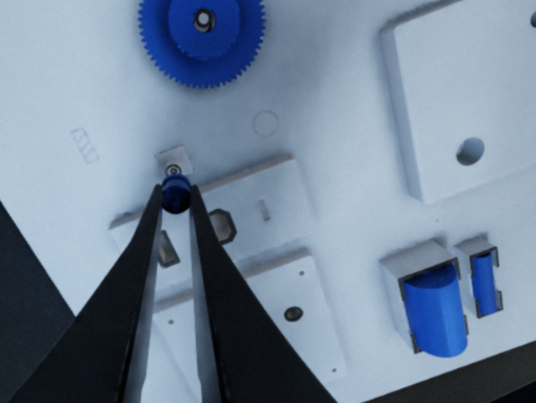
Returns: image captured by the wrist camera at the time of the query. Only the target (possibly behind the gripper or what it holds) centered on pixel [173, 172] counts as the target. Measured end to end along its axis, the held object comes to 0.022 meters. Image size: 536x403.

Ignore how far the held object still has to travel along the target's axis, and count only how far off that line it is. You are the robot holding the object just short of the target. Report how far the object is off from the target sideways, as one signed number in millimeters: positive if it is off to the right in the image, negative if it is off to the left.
+2 mm

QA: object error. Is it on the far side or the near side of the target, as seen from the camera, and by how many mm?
Far side, 2 mm

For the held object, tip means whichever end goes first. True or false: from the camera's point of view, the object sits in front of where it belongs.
False
